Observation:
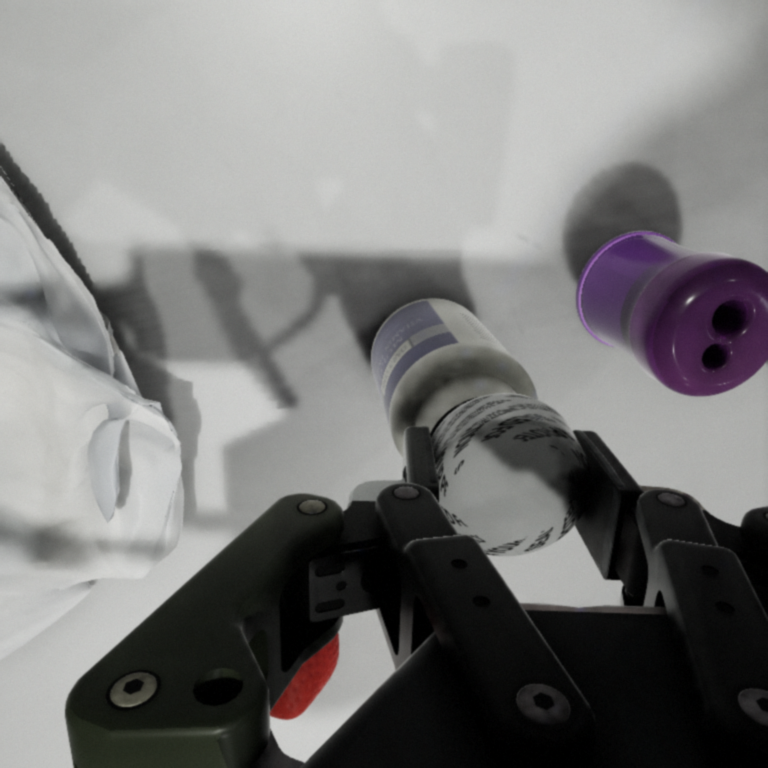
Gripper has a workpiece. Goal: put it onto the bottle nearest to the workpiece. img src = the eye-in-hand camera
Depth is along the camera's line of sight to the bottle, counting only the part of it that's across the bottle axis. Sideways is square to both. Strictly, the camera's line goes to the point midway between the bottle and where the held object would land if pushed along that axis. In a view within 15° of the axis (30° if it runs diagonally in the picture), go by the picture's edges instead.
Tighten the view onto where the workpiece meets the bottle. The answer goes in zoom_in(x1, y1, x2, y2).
zoom_in(350, 320, 620, 590)
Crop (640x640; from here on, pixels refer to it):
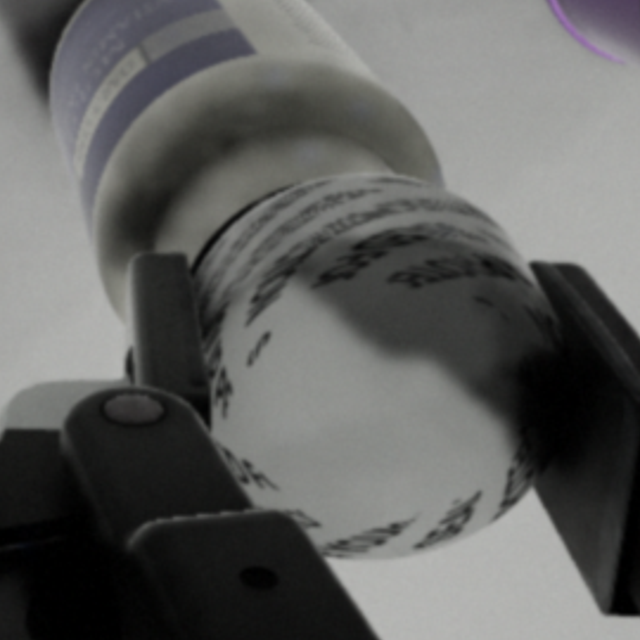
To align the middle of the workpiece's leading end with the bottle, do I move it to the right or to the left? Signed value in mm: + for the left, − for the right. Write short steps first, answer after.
Leading end at (354, 327), bottle at (318, 311)
Gap along the axis ≈ 6.5 mm
Pushed straight on, it lands at (338, 300)
Its miss has a component of 22.3 px to the right
Scale that way ≈ 8.64 px/mm
Offset = 22.3 / 8.64 = 2.6 mm
Final answer: 2.6
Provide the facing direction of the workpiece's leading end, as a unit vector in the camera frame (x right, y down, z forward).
[0.01, -0.40, 0.92]
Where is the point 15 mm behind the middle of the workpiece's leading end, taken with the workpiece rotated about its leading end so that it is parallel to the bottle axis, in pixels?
(397, 397)
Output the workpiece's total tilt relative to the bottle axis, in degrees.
8 degrees
